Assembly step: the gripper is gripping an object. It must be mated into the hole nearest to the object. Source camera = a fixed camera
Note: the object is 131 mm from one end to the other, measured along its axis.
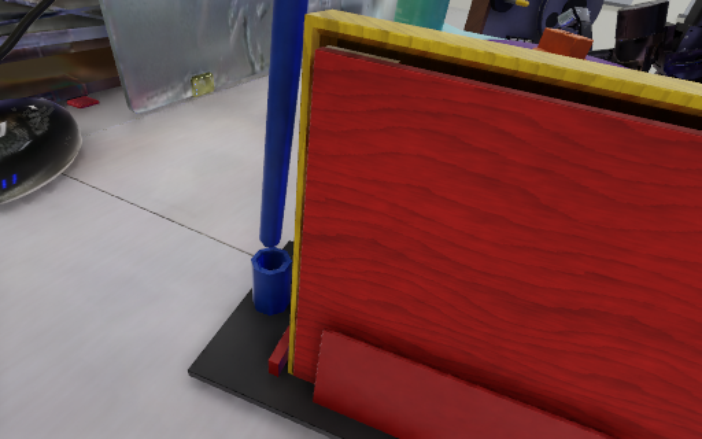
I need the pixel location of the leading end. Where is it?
(269, 242)
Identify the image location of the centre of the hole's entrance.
(271, 259)
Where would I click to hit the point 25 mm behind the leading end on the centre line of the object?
(273, 198)
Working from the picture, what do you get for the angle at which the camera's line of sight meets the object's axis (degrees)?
45
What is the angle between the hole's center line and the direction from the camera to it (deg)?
46
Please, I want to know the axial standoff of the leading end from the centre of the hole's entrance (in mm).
14.5
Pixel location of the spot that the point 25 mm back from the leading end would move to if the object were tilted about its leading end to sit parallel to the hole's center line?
(269, 195)
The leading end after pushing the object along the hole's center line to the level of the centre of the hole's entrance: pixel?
(270, 265)
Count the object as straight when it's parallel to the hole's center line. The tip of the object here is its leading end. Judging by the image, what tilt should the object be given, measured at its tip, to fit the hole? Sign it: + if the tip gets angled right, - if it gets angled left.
4°
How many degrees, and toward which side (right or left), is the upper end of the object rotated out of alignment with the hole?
4° to the right
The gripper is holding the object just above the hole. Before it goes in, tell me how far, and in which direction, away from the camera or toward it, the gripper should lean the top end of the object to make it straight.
4 degrees, away from the camera
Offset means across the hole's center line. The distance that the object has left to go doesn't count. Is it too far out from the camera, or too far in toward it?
Too far in toward the camera, 3.9 mm.
